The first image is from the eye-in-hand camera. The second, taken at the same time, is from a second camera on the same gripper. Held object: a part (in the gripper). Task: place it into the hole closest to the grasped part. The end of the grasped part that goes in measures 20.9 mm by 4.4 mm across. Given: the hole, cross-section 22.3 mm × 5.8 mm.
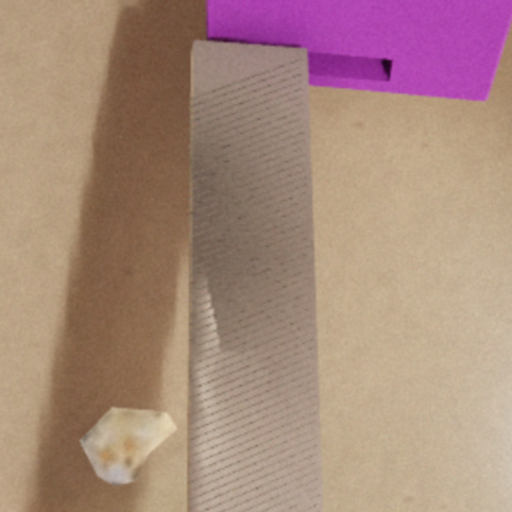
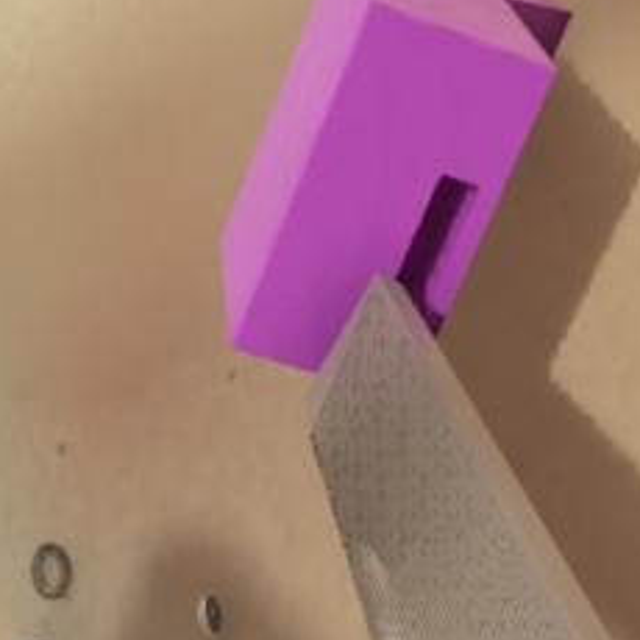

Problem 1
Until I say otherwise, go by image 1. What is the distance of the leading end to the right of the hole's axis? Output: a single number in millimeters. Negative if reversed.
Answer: -13.9
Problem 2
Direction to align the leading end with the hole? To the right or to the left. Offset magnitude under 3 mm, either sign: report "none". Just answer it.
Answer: Right
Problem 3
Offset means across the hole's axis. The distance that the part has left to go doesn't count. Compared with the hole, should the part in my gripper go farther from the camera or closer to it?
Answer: It should go farther from the camera.
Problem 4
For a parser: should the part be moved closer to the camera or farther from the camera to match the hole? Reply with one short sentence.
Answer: It should be moved farther from the camera.
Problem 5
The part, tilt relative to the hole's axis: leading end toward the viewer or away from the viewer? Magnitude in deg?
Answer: Toward, 1.1°
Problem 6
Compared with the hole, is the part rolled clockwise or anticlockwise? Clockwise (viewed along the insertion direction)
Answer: Clockwise
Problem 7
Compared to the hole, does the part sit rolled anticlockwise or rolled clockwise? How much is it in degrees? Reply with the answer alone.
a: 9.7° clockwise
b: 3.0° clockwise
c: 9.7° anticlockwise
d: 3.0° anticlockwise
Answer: a
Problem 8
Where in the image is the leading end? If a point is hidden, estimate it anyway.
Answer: (249,48)
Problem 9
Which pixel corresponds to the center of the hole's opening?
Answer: (328,64)
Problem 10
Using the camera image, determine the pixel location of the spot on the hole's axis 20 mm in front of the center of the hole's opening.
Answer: (318,165)
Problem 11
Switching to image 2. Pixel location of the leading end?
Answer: (351,339)
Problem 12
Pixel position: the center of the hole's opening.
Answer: (428,254)
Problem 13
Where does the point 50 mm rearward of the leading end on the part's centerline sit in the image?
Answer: (426,513)
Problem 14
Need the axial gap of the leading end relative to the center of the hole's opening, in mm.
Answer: 2.8 mm
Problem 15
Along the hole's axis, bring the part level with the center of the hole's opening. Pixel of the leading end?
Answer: (349,330)
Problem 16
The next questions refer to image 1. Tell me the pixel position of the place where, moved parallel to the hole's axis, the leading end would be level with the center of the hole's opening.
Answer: (250,34)
